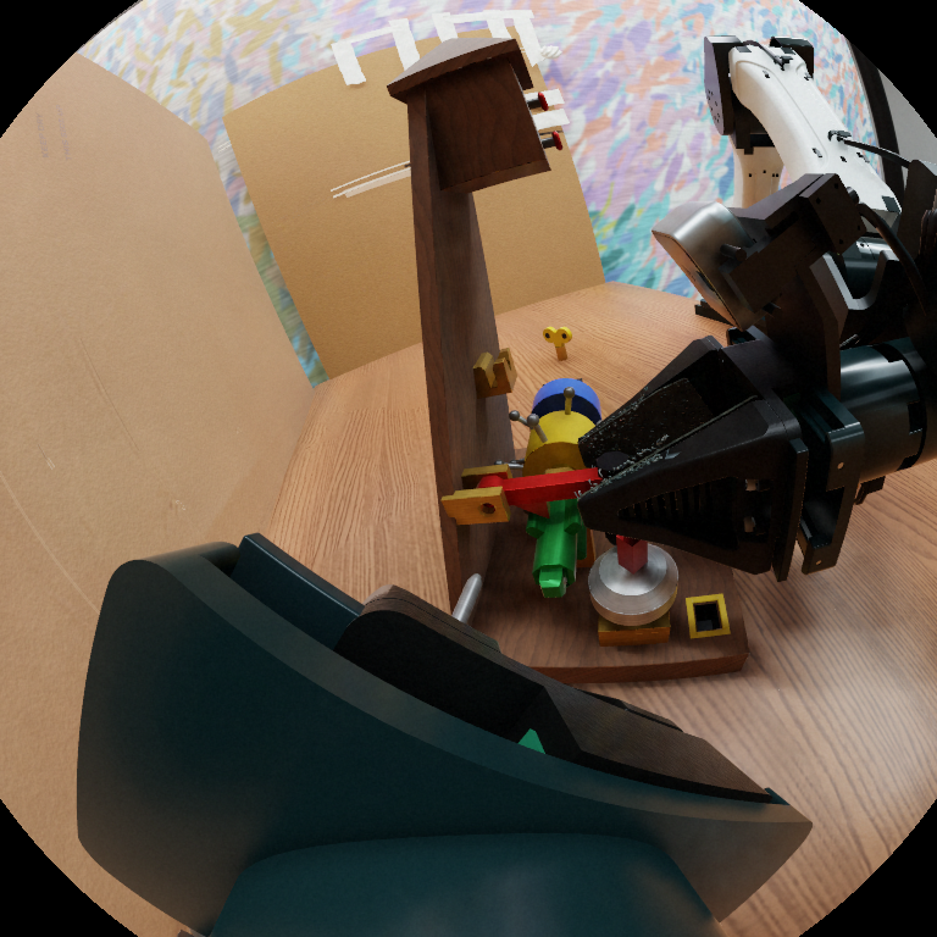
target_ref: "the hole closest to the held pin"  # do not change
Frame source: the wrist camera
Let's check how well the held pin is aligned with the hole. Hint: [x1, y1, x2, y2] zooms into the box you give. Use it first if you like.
[390, 470, 590, 670]
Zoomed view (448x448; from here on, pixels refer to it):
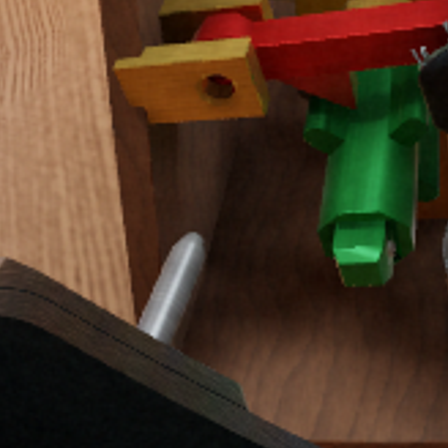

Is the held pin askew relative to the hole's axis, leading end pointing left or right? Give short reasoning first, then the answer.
Leading end at [195, 237]
20 mm back along its center line: [156, 329]
If it were straight, that would be at [168, 333]
The difference has a component of 12.7 px left
At about 6.28 px/mm, that's 12.7 / 6.28 = 2.0 mm
Its back end leans asin(2.0 / 20) = 6° that way, so its leading end points right
Final answer: Right

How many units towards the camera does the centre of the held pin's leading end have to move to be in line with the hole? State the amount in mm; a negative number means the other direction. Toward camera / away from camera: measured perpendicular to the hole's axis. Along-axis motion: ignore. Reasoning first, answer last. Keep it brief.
Leading end at [195, 237], hole at [217, 90]
Gap along the axis ≈ 33.3 mm
Pushed straight in, it lands at [230, 106]
Its miss has a component of 11.8 px farther from the camera
Scale that way ≈ 3.58 px/mm
Offset = 11.8 / 3.58 = 3.3 mm
Final answer: 3.3

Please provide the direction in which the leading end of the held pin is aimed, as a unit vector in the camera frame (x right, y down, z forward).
[0.33, -0.57, 0.75]

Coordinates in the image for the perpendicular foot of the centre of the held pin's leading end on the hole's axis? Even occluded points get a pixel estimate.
[179, 221]
